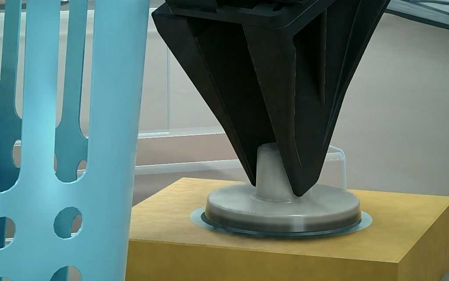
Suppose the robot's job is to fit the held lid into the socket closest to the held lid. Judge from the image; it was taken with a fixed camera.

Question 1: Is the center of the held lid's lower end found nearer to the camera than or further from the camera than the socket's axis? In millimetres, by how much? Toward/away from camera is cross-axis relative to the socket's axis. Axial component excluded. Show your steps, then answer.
Leading end at (283, 214), socket at (281, 217)
Gap along the axis ≈ 4.4 mm
Pushed straight in, it lands at (282, 225)
Its miss has a component of 7.6 px nearer to the camera
Scale that way ≈ 0.55 px/mm
Offset = 7.6 / 0.55 = 13.8 mm
So: nearer, 13.8 mm
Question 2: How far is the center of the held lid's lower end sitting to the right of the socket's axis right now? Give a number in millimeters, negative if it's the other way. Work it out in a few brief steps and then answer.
Leading end at (283, 214), socket at (281, 217)
Gap along the axis ≈ 4.4 mm
Pushed straight in, it lands at (282, 225)
Its miss has a component of 2.0 px to the right
Scale that way ≈ 2.52 px/mm
Offset = 2.0 / 2.52 = 0.8 mm
So: 0.8
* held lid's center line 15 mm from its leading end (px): (283, 176)
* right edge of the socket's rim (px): (361, 219)
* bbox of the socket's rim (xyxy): [200, 200, 361, 235]
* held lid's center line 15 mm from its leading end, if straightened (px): (283, 176)
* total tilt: 1°
